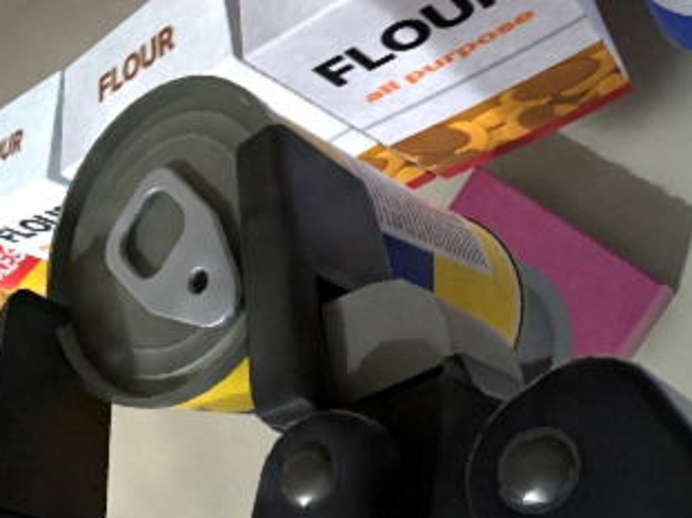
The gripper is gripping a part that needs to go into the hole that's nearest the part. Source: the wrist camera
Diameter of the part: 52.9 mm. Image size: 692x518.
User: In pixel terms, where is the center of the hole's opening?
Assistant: (479,349)
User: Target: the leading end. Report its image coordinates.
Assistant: (427,316)
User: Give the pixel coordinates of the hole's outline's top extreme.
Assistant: (496,273)
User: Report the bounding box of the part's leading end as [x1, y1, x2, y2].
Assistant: [338, 215, 527, 419]
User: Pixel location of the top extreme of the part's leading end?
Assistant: (449,215)
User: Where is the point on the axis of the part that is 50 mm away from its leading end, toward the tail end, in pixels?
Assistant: (311,286)
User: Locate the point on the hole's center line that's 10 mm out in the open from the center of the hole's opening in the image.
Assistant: (467,348)
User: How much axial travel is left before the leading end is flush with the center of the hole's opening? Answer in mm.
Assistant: 69 mm
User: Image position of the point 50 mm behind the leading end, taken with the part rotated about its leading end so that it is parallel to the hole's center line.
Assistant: (307,288)
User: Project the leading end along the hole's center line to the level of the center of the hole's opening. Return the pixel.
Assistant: (520,335)
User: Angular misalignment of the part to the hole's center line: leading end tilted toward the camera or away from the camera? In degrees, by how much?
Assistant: Away, 1°
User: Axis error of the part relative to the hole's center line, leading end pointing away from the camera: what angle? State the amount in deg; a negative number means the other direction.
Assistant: 1
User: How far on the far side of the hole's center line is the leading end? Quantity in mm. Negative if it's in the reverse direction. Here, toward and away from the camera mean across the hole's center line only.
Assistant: -14
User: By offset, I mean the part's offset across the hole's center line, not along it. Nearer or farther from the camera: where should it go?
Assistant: farther
